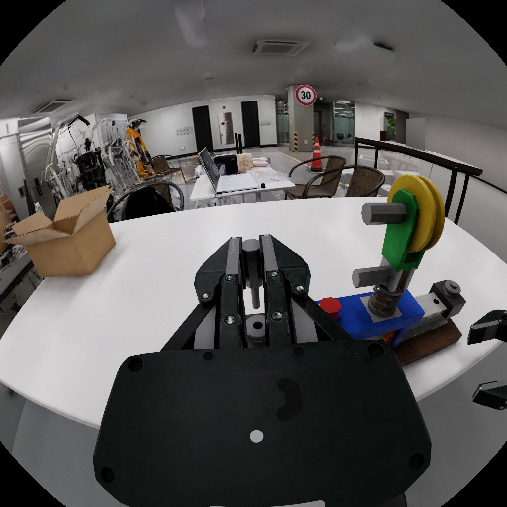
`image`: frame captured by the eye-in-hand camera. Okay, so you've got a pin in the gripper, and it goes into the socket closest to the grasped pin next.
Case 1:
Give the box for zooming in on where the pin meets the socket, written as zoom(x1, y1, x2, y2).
zoom(210, 230, 310, 330)
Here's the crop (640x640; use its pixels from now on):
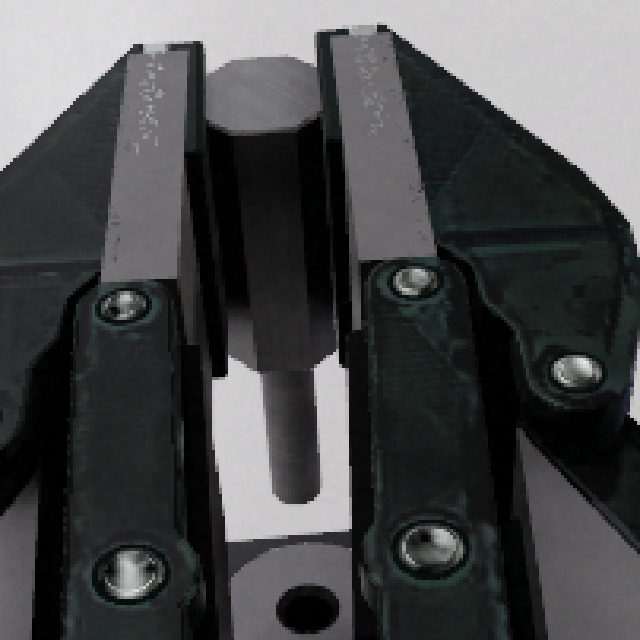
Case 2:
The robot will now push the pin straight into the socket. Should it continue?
Yes. It's lined up and straight, so push it straight in.
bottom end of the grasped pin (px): (297, 491)
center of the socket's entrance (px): (307, 609)
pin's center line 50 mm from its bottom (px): (266, 144)
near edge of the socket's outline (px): (309, 630)
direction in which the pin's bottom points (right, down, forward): [0.07, 0.83, 0.55]
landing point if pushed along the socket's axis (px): (308, 611)
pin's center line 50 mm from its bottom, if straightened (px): (265, 142)
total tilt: 0°
